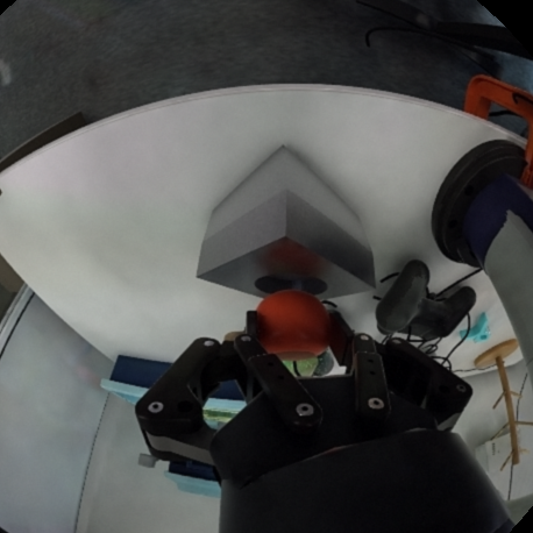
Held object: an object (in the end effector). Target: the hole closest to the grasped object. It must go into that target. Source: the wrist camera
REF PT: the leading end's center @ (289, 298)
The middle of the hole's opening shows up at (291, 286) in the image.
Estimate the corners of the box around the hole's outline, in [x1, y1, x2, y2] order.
[254, 273, 327, 297]
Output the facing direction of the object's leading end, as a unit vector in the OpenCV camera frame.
[0.03, -0.86, 0.50]
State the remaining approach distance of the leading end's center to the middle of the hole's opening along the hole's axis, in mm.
9 mm
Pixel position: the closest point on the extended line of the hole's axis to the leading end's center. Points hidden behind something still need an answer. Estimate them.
(290, 298)
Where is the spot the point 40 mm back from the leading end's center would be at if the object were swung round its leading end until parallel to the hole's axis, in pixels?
(286, 352)
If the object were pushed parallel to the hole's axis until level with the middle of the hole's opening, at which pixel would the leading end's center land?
(290, 286)
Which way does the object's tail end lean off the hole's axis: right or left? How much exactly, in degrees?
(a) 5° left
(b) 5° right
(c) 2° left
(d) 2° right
b
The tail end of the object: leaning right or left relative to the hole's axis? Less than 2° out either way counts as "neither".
right
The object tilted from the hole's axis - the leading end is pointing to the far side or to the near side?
far side
